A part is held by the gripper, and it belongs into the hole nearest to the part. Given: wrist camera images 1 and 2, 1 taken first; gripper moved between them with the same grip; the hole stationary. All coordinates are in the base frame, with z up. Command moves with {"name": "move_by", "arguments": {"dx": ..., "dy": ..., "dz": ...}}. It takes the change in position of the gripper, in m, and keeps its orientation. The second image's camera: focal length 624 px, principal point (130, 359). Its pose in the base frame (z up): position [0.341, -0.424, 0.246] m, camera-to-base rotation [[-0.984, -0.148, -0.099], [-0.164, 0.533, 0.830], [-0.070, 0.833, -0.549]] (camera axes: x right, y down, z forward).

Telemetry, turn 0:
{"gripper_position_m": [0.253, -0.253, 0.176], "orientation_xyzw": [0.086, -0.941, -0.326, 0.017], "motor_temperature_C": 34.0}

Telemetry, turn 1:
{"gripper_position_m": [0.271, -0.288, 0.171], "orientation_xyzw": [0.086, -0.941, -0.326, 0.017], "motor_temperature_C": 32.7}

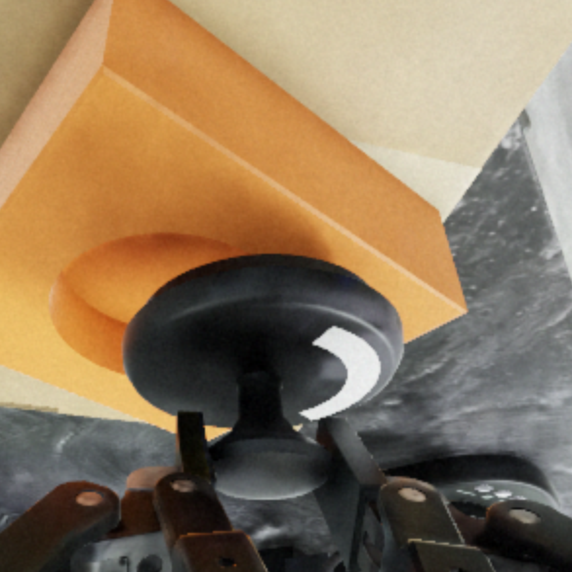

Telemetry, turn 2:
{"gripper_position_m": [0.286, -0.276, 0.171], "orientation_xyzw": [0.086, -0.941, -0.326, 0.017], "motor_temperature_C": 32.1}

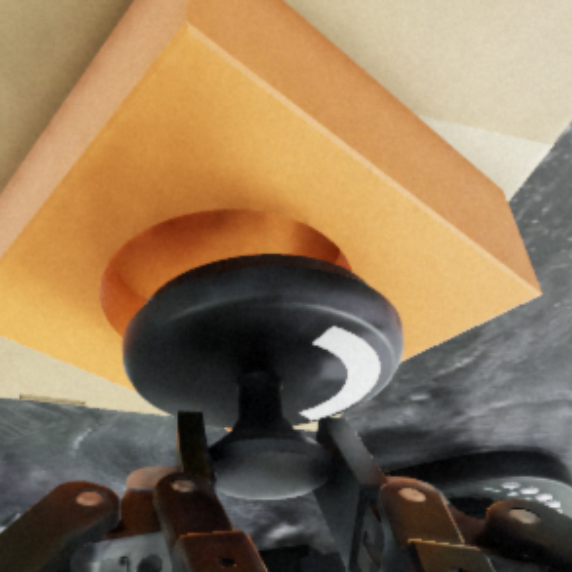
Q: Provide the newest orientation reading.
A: [0.086, -0.941, -0.326, 0.017]
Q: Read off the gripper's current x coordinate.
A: 0.286
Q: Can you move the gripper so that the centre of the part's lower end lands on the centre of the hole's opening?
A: {"name": "move_by", "arguments": {"dx": 0.007, "dy": 0.008, "dz": -0.015}}
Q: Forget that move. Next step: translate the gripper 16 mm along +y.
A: {"name": "move_by", "arguments": {"dx": 0.000, "dy": 0.016, "dz": 0.000}}
